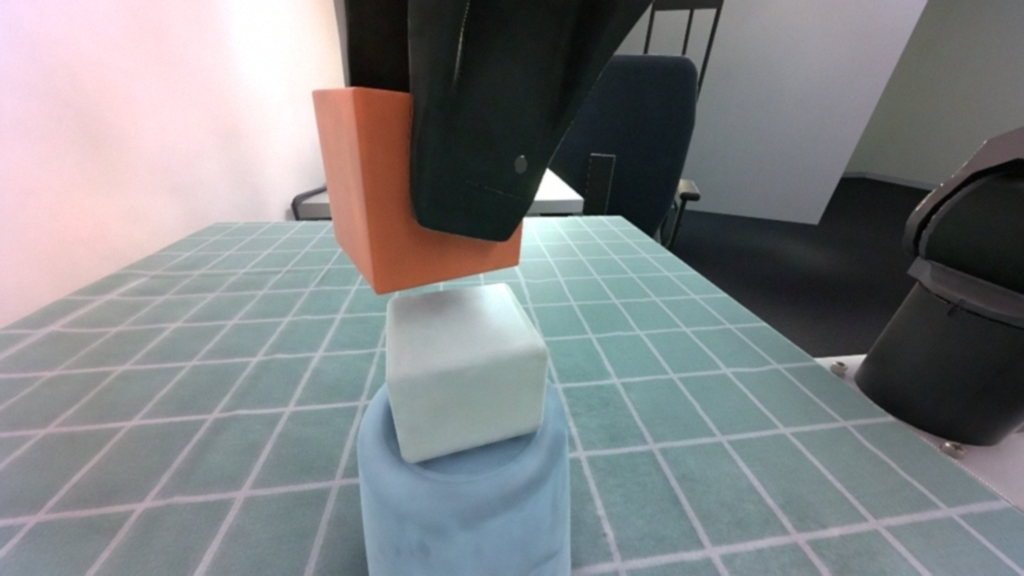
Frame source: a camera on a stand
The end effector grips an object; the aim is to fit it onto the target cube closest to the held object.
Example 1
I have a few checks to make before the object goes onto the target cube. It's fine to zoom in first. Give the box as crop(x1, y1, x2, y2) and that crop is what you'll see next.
crop(260, 110, 590, 440)
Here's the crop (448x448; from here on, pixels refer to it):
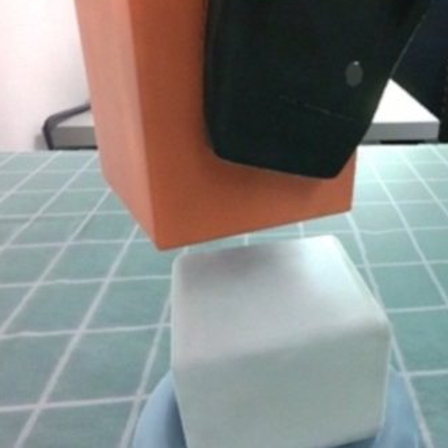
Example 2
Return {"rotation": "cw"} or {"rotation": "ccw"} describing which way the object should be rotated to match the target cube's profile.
{"rotation": "cw"}
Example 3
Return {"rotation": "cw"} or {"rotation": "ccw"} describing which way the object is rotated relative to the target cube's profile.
{"rotation": "ccw"}
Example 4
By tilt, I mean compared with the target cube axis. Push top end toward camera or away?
toward
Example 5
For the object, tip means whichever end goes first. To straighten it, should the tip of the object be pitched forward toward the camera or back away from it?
The tip should be pitched back away from the camera.
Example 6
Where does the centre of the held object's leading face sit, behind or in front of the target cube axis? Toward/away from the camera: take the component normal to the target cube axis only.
Behind
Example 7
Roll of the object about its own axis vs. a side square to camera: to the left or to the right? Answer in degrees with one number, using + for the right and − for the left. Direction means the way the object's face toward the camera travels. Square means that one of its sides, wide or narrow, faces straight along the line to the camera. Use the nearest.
23
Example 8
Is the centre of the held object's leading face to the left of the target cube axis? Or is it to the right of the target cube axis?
Left
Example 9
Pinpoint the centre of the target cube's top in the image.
[272, 283]
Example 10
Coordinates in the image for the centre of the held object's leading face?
[224, 195]
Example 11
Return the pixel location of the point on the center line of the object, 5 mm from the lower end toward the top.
[223, 170]
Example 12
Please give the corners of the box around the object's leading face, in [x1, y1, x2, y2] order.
[102, 160, 353, 254]
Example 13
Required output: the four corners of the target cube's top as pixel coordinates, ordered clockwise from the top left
[173, 250], [335, 230], [395, 324], [171, 366]
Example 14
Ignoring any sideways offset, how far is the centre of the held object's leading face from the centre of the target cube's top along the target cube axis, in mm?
10.8 mm
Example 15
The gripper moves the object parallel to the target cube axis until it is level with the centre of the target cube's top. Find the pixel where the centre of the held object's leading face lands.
[229, 245]
